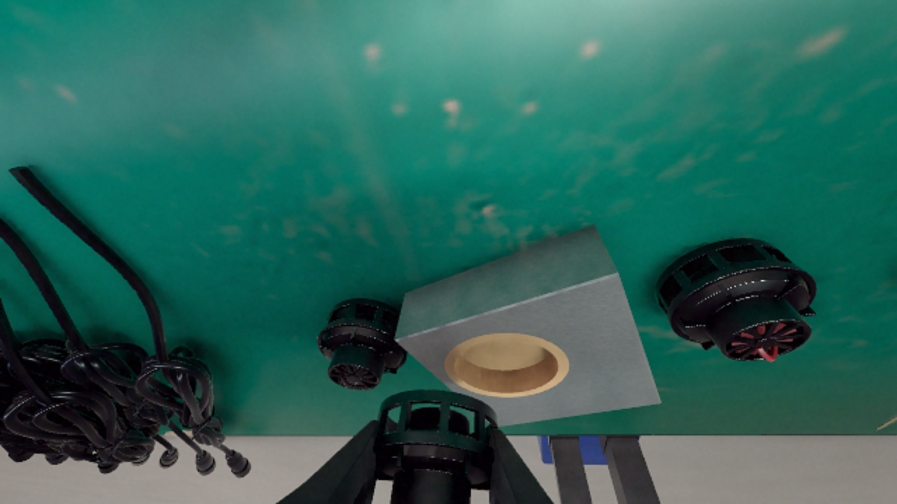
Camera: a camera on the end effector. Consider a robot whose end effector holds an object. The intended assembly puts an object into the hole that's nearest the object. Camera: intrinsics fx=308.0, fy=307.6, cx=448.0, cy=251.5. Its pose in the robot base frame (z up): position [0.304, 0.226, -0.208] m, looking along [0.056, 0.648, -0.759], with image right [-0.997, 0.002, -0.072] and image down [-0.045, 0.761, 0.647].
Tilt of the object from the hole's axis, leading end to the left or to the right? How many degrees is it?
0°
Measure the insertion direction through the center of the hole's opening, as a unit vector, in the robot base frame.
[0.00, 0.00, -1.00]
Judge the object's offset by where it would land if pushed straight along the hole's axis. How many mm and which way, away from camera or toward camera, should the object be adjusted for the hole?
5.7 mm away from the camera.
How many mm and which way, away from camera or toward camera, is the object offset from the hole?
5.7 mm toward the camera.
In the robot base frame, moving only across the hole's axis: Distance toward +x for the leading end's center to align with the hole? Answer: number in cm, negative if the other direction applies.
-2.37
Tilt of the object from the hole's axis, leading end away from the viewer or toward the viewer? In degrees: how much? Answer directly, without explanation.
1° toward
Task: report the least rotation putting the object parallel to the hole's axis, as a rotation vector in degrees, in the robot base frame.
[1, 0, 0]
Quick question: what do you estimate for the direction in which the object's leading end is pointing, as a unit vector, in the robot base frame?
[0.00, -0.02, -1.00]
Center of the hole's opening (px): (505,369)
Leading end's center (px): (438,415)
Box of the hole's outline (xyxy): [454, 339, 558, 393]
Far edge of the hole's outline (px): (502,393)
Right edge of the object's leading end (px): (497,419)
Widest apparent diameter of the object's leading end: 118 px
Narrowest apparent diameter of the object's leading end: 47 px
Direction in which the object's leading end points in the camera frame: [0.07, -0.66, 0.75]
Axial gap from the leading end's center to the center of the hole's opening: 2.06 cm
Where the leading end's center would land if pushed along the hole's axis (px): (443,358)
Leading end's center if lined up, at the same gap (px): (509,426)
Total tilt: 1°
